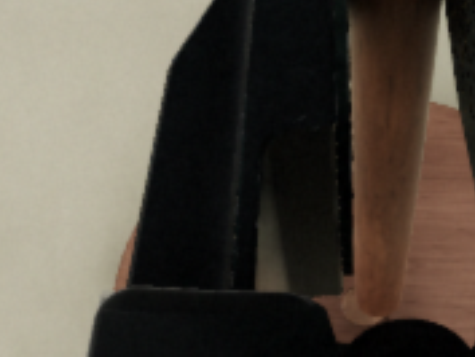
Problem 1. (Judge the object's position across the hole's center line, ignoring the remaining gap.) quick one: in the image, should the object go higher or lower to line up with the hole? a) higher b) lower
a
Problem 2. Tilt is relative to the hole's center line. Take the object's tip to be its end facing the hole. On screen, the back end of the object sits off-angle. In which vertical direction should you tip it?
Down
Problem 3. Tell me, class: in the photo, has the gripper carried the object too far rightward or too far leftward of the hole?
It has carried it too far rightward.
